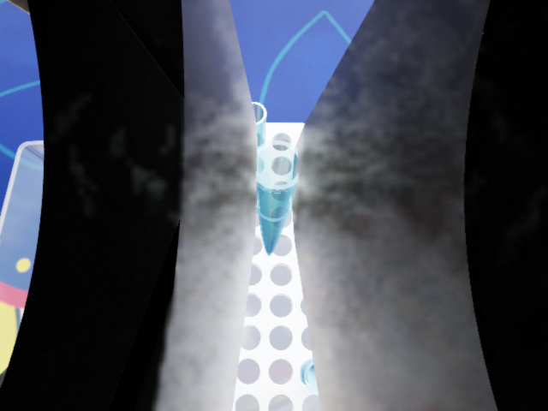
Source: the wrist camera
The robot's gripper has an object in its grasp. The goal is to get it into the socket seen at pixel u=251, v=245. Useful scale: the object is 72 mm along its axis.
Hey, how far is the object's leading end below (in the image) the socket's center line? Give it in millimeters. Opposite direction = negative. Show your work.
Bottom at (269, 254), socket at (251, 245)
Gap along the axis ≈ 2.8 mm
Pushed straight in, it lands at (269, 256)
Its miss has a component of 11.0 px toward the bottom of the picture
Scale that way ≈ 2.76 px/mm
Offset = 11.0 / 2.76 = 4.0 mm
Answer: +4.0

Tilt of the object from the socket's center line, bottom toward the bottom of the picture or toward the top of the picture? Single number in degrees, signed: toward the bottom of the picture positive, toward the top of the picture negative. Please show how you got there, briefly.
Bottom at (269, 254)
50 mm back along its center line: (273, 206)
If it were straight, that would be at (269, 206)
The difference has a component of 0.2 px toward the top of the picture
At about 4.16 px/mm, that's 0.2 / 4.16 = 0.0 mm
Its top leans asin(0.0 / 50) = 0° that way
Answer: 0

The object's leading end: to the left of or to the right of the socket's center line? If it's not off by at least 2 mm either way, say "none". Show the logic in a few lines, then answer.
Bottom at (269, 254), socket at (251, 245)
Gap along the axis ≈ 2.8 mm
Pushed straight in, it lands at (269, 256)
Its miss has a component of 17.6 px to the right
Scale that way ≈ 2.81 px/mm
Offset = 17.6 / 2.81 = 6.3 mm
Answer: Right

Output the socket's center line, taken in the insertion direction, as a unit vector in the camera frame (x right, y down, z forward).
[-0.01, 0.34, 0.94]
